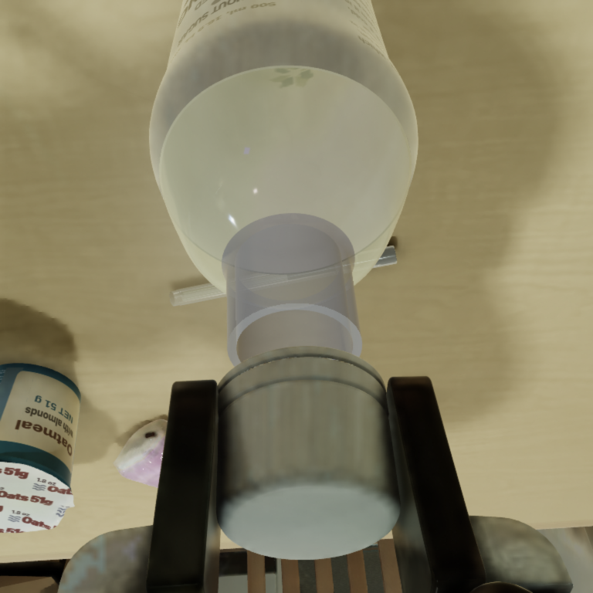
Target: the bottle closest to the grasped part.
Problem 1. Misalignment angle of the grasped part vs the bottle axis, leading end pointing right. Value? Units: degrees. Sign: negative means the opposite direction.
0

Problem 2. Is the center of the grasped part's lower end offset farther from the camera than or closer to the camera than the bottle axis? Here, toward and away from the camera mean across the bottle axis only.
farther

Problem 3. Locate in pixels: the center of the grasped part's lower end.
(299, 398)

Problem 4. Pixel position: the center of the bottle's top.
(295, 349)

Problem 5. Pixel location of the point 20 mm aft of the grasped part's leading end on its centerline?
(304, 501)

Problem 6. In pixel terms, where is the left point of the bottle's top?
(227, 353)

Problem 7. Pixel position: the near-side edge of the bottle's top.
(292, 303)

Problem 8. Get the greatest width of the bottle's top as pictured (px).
135 px

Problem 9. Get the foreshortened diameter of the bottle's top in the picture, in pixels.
85 px

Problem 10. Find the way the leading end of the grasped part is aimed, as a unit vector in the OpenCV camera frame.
[-0.04, -0.72, 0.70]

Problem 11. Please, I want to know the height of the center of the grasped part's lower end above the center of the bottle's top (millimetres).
6.5 mm

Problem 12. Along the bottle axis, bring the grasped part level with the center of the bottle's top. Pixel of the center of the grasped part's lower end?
(297, 370)

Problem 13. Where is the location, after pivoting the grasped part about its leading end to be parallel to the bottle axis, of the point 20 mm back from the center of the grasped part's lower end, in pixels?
(305, 501)
